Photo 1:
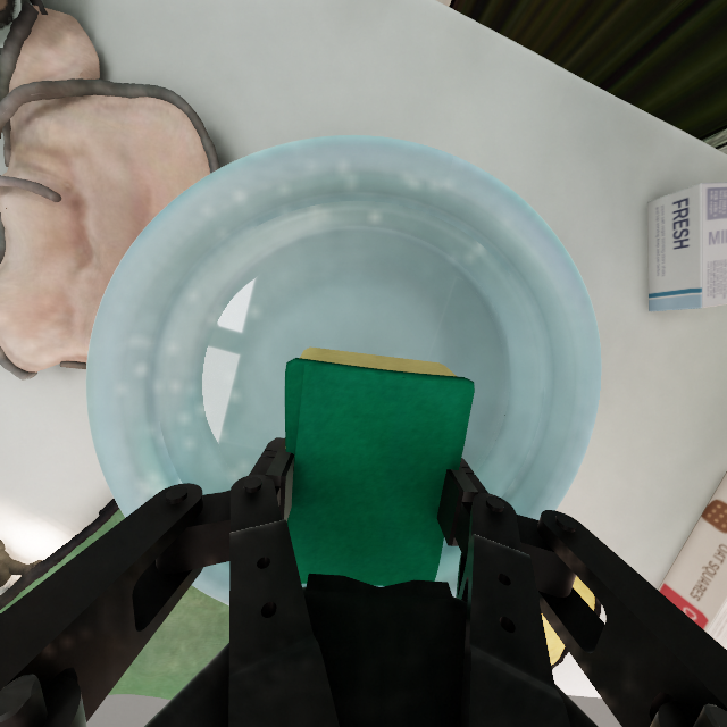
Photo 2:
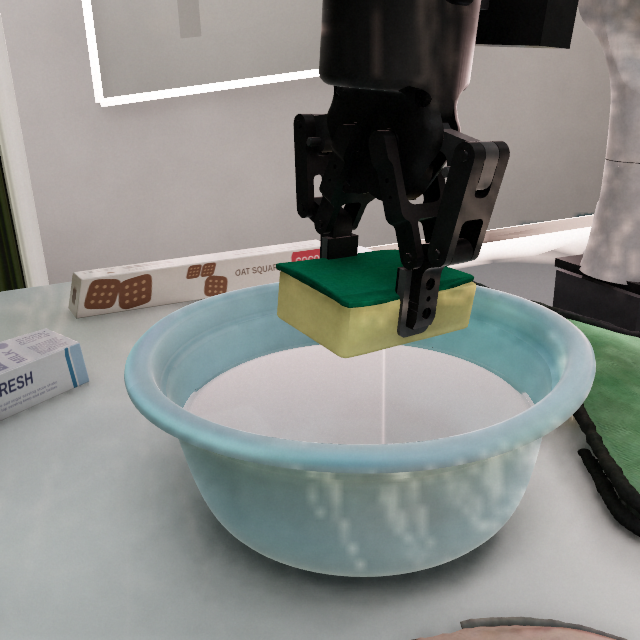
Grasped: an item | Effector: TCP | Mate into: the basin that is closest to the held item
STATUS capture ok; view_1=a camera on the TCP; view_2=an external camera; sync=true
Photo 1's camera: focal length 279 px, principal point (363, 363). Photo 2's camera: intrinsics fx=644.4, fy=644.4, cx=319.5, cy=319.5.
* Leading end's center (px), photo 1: (365, 448)
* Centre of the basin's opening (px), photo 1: (364, 409)
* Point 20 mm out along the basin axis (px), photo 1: (368, 423)
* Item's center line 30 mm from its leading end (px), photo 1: (366, 491)
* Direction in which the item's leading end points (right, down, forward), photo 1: [-0.01, -0.26, 0.97]
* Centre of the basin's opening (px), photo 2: (356, 366)
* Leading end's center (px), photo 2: (371, 322)
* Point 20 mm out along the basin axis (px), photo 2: (356, 334)
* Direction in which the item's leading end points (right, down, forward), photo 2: [-0.09, 0.93, 0.37]
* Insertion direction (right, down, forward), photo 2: [0.03, 0.94, 0.34]
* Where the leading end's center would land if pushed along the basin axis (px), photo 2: (371, 362)
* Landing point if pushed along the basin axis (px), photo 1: (360, 426)
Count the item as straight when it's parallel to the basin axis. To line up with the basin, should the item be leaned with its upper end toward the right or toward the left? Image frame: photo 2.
Its upper end should be leaned toward the left.
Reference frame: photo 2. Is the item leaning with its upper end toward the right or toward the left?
Its upper end is leaning toward the right.
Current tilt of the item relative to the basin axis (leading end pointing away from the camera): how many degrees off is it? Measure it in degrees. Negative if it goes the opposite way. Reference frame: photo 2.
2
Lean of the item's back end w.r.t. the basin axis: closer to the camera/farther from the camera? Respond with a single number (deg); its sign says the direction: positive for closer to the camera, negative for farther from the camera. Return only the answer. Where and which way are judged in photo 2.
2
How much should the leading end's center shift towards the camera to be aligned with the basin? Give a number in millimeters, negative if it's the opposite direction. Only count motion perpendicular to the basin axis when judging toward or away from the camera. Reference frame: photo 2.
6.1
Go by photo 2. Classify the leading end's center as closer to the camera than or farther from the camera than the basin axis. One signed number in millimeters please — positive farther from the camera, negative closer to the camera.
6.1
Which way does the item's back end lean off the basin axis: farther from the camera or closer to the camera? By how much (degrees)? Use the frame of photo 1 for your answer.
Farther, 2°
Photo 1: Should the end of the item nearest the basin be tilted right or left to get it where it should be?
left
